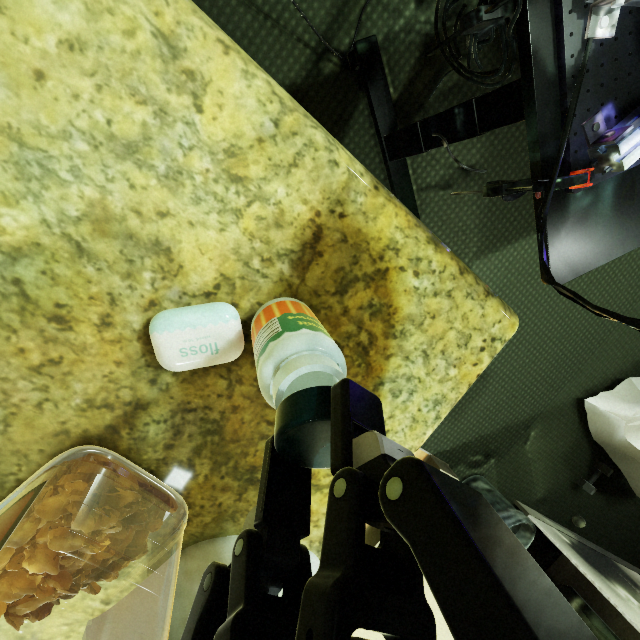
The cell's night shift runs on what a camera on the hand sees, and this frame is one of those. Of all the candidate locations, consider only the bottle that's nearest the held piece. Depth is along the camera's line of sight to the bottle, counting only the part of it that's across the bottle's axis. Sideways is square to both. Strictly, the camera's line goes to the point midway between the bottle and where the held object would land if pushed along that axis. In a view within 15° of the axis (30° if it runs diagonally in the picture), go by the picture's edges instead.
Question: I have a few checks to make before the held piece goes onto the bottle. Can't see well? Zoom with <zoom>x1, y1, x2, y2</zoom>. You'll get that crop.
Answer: <zoom>180, 300, 370, 490</zoom>
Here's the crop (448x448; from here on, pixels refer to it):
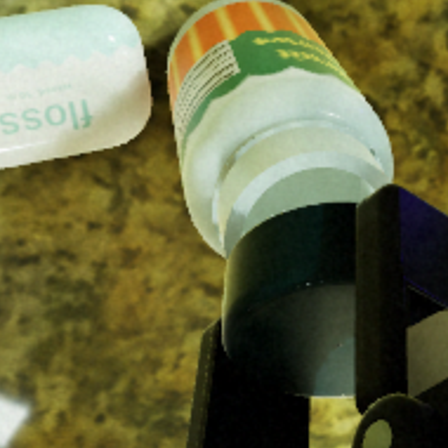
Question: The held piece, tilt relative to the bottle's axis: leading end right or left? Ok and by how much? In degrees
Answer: Right, 17°
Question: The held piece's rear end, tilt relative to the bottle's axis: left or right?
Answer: Left
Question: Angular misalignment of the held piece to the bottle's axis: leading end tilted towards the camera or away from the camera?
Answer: Towards
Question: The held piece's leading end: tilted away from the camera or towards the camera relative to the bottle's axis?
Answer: Towards
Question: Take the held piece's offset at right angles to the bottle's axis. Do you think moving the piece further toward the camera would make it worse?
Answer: Yes
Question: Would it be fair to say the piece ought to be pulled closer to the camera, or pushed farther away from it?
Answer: pushed
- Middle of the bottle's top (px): (315, 234)
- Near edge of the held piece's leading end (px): (296, 206)
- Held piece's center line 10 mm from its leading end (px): (339, 320)
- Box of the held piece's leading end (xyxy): [226, 200, 446, 330]
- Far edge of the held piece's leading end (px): (369, 326)
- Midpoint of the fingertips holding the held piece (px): (330, 273)
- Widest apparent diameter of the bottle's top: 185 px
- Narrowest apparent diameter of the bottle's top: 152 px
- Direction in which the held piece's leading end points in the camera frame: [-0.04, -0.64, 0.77]
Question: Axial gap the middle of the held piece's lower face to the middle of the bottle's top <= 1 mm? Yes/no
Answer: No
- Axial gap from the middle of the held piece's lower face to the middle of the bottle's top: 21 mm
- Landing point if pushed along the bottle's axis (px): (311, 215)
